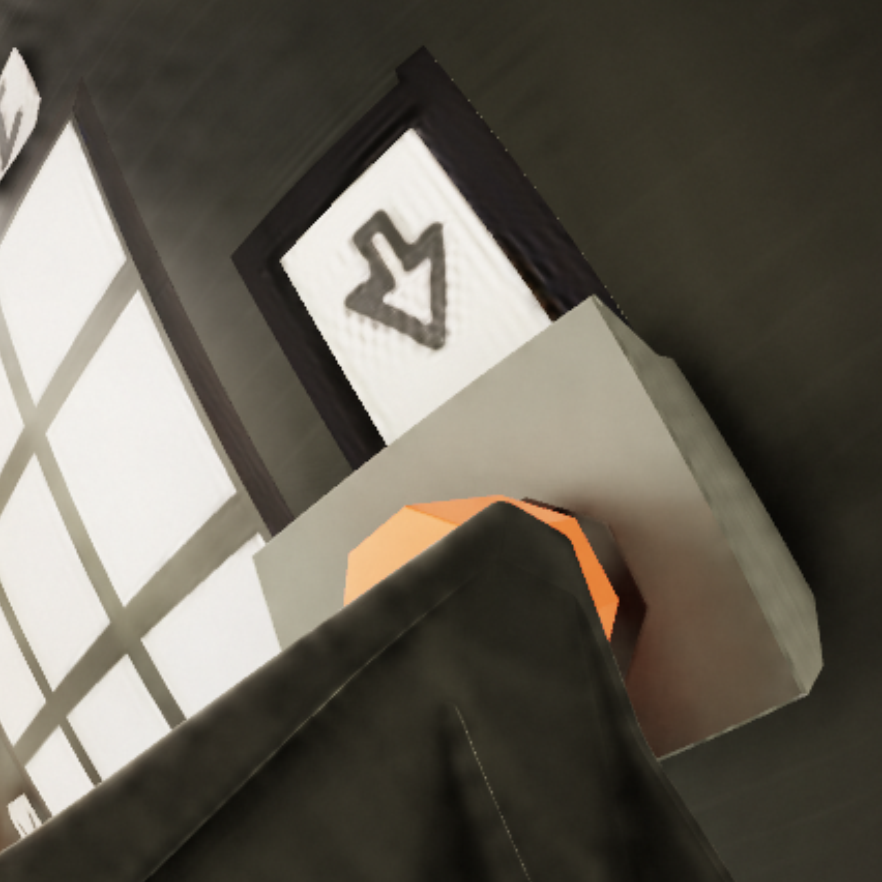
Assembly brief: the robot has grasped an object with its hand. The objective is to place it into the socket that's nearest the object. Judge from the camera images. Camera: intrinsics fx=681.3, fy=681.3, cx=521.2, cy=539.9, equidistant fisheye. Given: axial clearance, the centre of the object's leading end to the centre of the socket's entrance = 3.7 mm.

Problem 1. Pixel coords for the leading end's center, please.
[518, 606]
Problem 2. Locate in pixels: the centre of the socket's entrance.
[533, 615]
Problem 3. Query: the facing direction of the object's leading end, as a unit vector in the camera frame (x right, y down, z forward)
[0.55, -0.12, 0.83]
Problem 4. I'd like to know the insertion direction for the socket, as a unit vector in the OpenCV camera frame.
[0.48, 0.06, 0.87]
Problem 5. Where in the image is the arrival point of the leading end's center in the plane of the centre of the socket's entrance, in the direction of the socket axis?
[531, 605]
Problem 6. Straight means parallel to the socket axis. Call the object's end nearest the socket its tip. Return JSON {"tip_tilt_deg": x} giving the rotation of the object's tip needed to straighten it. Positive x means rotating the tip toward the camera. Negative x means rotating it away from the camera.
{"tip_tilt_deg": -5.8}
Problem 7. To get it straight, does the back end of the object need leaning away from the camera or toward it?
Toward the camera
